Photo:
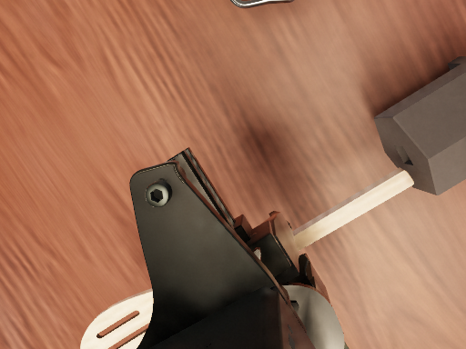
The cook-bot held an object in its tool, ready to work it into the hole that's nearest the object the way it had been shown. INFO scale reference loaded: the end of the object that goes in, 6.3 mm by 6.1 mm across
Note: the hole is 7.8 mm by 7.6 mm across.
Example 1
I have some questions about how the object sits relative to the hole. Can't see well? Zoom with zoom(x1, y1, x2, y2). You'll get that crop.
zoom(346, 120, 466, 240)
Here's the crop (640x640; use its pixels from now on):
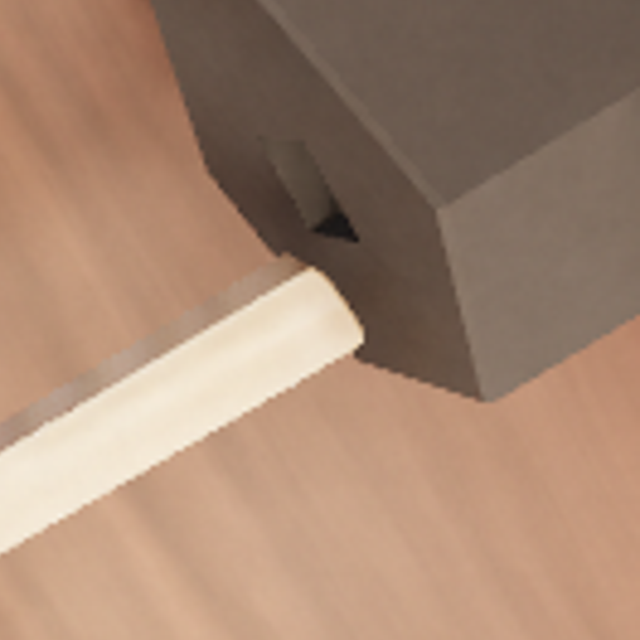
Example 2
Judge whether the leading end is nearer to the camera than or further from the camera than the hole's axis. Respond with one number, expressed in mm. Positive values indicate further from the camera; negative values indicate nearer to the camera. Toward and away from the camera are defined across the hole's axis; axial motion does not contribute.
-0.3
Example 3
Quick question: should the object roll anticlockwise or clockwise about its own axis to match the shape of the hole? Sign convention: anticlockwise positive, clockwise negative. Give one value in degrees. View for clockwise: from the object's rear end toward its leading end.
0
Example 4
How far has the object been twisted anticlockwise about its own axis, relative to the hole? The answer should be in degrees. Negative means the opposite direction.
0
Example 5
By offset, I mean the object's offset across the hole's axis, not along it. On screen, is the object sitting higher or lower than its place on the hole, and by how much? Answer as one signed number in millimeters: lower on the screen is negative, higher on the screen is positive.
-6.6 mm
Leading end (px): x=331, y=292
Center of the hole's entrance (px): x=307, y=188
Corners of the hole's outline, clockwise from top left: x=256, y=136, x=303, y=142, x=361, y=243, x=311, y=232
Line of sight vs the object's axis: 80 degrees
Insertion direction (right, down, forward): [0.85, -0.53, -0.04]
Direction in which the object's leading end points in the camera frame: [0.83, -0.53, -0.15]
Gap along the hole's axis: 2.8 mm
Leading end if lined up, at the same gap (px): x=271, y=210
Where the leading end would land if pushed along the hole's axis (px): x=368, y=270
